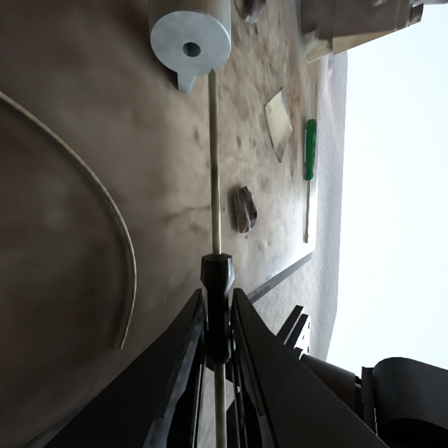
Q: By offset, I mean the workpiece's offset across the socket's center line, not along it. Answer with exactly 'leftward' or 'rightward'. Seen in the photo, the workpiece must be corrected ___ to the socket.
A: leftward

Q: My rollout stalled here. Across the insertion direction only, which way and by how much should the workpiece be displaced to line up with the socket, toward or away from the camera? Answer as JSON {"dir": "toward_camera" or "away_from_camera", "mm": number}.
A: {"dir": "toward_camera", "mm": 1.6}

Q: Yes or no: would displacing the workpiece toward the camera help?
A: Yes
